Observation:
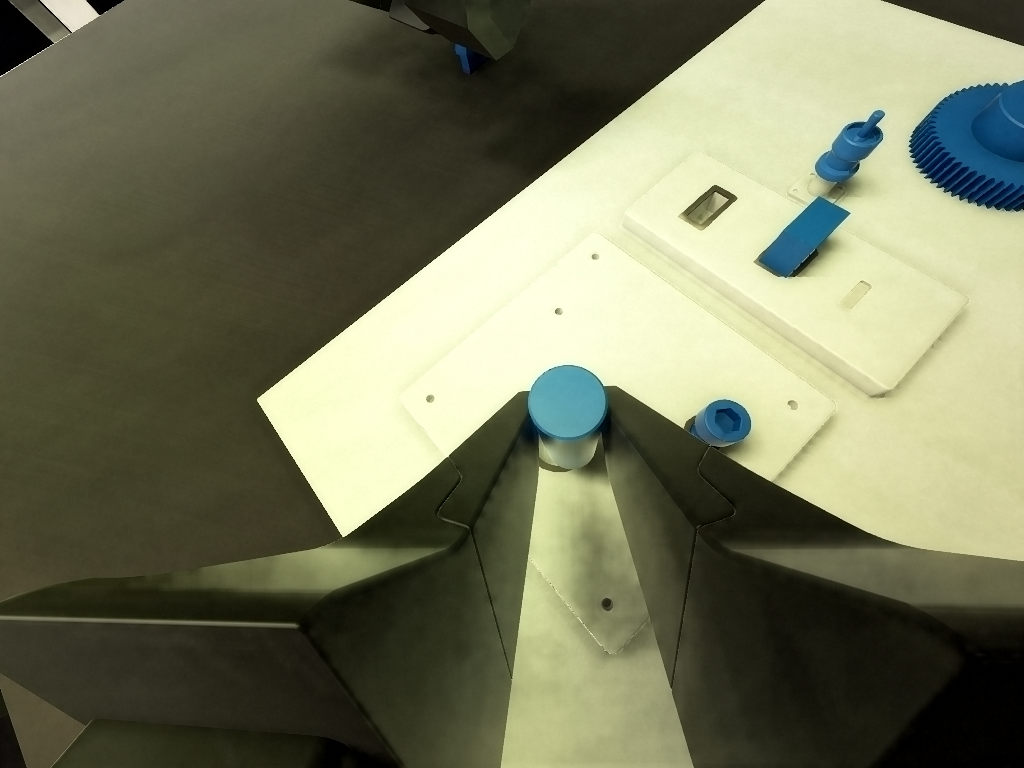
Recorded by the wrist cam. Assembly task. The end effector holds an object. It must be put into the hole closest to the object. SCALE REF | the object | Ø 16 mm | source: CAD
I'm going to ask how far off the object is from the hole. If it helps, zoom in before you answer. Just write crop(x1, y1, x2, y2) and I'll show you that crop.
crop(520, 390, 640, 510)
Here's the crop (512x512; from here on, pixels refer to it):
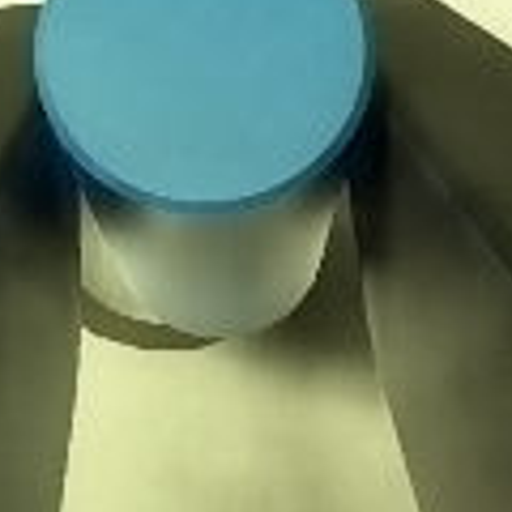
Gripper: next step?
Tilt the object's tail end 3° right, pivoting on its bottom. Move the object 4 mm left and 3 mm up in the image. Then push it straight in.
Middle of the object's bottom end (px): (216, 233)
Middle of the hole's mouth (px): (160, 217)
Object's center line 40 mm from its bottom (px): (205, 95)
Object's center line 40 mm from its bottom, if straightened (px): (247, 96)
